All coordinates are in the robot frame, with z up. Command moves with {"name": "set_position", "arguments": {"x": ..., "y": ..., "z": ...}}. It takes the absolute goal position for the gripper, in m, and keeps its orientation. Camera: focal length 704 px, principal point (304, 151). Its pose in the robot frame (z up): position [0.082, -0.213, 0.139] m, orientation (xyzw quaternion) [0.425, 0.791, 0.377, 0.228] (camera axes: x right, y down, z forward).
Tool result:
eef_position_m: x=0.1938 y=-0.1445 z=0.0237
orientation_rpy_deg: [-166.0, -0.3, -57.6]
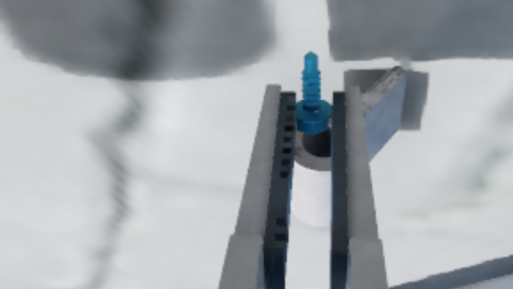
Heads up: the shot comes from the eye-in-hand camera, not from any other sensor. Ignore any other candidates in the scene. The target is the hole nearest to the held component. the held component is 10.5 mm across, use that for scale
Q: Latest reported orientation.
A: [-166.0, -0.3, -57.6]
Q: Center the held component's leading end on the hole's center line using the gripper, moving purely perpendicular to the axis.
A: {"name": "set_position", "arguments": {"x": 0.1922, "y": -0.1421, "z": 0.0231}}
